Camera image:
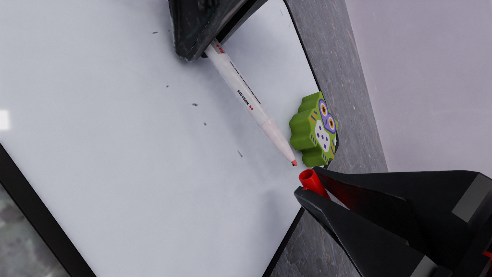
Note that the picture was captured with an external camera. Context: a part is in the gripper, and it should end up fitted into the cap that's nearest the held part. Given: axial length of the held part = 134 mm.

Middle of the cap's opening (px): (306, 174)
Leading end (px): (296, 165)
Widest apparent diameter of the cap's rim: 15 px
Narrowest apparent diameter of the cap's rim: 8 px
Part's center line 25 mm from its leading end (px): (272, 132)
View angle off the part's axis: 75°
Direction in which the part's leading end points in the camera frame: [0.59, 0.81, 0.04]
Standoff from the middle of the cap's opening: 7.8 mm
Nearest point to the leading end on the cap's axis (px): (300, 165)
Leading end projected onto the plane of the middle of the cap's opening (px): (302, 175)
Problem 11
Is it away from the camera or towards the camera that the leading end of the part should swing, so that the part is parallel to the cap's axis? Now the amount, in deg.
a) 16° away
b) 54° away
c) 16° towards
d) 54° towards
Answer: a
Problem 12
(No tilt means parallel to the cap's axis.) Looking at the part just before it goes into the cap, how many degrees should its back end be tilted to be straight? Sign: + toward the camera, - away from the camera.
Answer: +16°
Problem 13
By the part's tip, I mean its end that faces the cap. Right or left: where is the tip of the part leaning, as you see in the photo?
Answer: right
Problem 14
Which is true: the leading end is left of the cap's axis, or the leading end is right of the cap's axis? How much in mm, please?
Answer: 2.4 mm left
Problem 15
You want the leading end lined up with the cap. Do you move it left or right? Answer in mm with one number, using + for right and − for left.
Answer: 2.4
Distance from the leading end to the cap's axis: 2.8 mm
